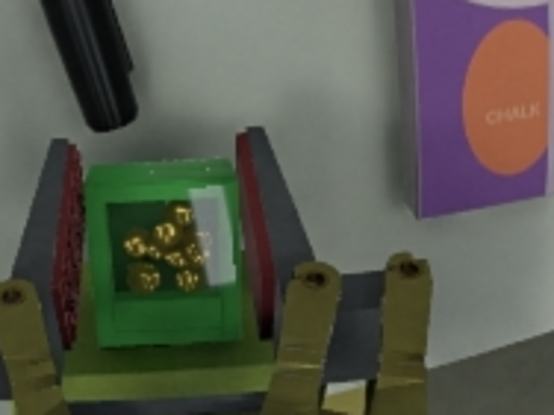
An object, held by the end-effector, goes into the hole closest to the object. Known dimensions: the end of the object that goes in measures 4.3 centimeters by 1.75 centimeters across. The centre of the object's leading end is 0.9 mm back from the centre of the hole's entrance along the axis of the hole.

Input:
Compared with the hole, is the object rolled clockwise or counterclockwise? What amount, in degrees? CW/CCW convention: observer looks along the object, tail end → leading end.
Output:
1 deg clockwise

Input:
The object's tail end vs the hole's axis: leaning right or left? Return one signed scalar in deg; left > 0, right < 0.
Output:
-1

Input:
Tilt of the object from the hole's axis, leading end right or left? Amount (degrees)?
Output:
1 deg left

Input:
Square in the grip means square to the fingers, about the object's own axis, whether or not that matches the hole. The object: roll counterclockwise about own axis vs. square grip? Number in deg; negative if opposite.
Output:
-1

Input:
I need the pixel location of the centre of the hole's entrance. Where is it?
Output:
(170, 329)

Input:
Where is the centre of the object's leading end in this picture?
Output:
(169, 330)

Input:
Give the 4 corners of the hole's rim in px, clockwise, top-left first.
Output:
(101, 317), (237, 308), (243, 340), (97, 349)

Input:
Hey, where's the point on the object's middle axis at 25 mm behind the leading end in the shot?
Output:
(165, 260)

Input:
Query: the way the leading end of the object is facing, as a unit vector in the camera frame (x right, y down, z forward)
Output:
[0.07, 0.96, 0.26]

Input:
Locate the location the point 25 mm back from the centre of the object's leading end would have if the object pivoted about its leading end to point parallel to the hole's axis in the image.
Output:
(164, 260)

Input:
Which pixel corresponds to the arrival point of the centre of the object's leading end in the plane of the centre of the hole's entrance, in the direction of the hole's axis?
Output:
(169, 333)

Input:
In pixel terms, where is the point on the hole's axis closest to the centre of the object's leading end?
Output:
(169, 326)
